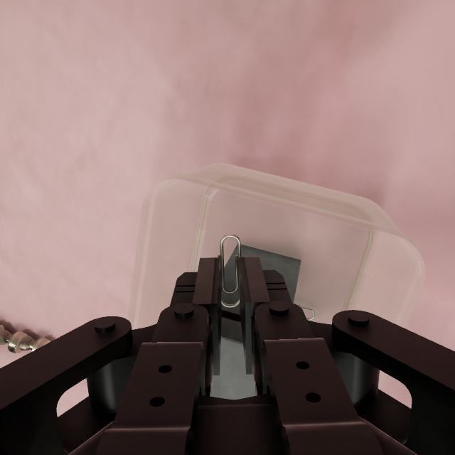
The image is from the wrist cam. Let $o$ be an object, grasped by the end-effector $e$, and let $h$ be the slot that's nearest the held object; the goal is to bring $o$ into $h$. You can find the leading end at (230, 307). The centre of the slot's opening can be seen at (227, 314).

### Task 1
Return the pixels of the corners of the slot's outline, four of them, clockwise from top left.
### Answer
(213, 307), (243, 315), (240, 322), (210, 313)
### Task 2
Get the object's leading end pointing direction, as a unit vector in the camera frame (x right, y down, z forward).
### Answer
[0.02, 0.92, 0.39]
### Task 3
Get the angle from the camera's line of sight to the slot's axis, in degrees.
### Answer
58°
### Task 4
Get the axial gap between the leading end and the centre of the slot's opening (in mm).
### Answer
6.4 mm
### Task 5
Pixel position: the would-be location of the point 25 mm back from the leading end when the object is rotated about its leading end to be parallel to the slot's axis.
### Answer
(244, 243)
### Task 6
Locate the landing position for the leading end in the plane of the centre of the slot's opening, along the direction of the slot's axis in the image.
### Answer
(227, 322)
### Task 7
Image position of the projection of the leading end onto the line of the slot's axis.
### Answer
(230, 299)
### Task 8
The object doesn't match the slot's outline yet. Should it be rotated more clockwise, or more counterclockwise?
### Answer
It should be rotated more clockwise.
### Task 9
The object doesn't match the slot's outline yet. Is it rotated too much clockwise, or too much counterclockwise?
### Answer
It's rotated too much counterclockwise.
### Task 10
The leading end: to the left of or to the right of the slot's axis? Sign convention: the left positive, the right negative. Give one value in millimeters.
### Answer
-0.7
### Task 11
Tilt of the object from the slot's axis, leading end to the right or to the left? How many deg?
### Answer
right, 11°
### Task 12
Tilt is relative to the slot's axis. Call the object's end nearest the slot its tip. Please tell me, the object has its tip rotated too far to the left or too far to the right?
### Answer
Too far to the right.
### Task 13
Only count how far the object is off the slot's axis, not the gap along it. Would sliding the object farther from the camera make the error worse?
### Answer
No
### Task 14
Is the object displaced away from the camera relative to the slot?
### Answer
No
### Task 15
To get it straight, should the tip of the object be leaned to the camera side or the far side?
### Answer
Lean it 3° to the camera side.
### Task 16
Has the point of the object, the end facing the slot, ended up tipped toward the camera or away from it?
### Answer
Away from it
